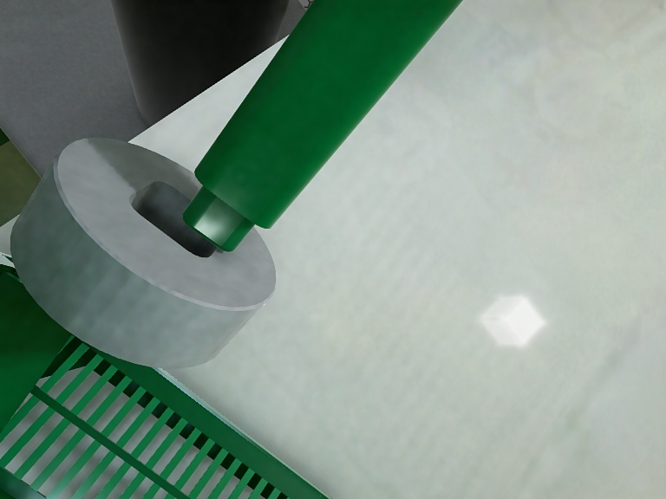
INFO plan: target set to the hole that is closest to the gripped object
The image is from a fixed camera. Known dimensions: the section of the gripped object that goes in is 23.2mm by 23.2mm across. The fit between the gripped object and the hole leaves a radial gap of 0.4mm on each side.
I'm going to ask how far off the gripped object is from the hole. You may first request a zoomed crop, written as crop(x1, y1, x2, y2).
crop(10, 0, 400, 390)
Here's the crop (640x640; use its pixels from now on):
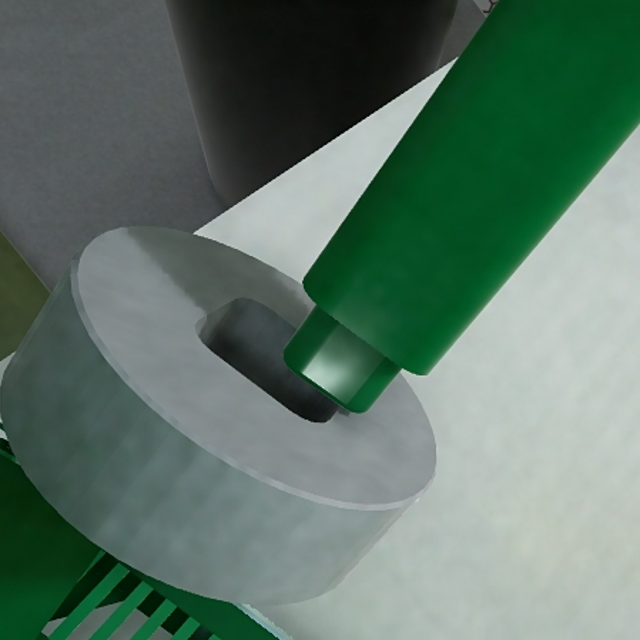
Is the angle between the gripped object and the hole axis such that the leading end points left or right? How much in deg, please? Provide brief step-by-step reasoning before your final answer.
Leading end at (333, 371)
50 mm back along its center line: (523, 124)
If it were straight, that would be at (529, 125)
The difference has a component of 6.3 px left
At about 7.24 px/mm, that's 6.3 / 7.24 = 0.9 mm
Its rear end leans asin(0.9 / 50) = 1° that way, so its leading end points right
Answer: Right, 1°
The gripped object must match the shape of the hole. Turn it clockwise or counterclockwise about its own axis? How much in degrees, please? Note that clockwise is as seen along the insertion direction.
Clockwise, 3°
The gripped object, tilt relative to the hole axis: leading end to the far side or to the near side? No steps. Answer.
Far side
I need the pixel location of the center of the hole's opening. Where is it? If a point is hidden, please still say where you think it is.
(281, 357)
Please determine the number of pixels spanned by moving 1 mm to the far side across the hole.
2.9
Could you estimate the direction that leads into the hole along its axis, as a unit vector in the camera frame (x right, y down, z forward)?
[-0.65, 0.70, 0.31]
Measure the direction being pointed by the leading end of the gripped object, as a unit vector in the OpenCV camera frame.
[-0.63, 0.67, 0.40]
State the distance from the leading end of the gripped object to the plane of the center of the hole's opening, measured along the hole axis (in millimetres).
2.0 mm
